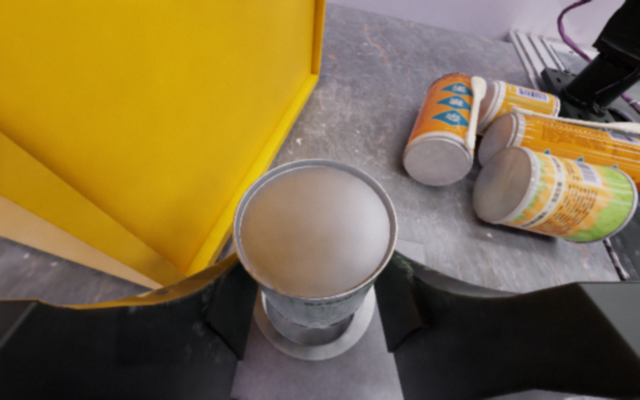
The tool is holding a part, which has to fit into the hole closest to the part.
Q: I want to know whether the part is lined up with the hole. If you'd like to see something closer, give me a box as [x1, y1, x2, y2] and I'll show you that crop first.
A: [160, 150, 410, 400]
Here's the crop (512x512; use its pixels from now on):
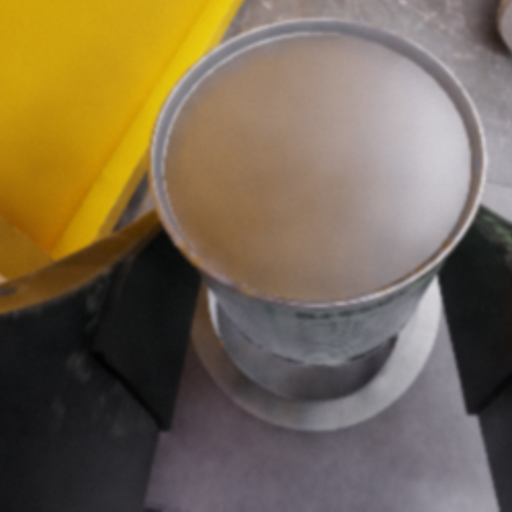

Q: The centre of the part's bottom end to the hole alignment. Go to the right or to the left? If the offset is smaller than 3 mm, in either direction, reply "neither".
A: neither

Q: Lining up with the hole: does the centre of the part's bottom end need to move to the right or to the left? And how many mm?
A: 1.5 mm right

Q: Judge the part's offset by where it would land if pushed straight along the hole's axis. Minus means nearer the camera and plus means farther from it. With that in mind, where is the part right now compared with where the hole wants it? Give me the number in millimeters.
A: +4.3 mm

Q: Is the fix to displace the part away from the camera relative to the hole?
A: No

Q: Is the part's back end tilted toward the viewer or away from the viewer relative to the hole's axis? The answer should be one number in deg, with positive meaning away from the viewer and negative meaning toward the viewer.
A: +0.8

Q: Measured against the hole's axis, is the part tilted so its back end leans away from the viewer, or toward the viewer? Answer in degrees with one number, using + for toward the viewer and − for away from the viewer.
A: -0.8

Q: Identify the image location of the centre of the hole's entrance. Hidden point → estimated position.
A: (316, 277)

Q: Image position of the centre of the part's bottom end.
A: (320, 246)

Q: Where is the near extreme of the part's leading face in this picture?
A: (286, 362)

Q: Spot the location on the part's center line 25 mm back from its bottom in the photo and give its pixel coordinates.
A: (319, 213)

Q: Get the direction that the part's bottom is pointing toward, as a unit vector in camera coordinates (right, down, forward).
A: [-0.01, 0.60, 0.80]

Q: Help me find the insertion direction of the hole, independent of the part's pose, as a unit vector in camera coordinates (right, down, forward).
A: [-0.10, 0.56, 0.82]

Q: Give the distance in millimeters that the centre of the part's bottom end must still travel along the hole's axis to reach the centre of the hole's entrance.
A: Unclear when looking along the axis: probably 15 to 33 mm. A look from the side would settle it.

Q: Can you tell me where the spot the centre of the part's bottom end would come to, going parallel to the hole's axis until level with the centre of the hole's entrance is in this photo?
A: (315, 263)

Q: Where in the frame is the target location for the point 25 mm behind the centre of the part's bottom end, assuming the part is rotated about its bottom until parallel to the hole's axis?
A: (328, 217)
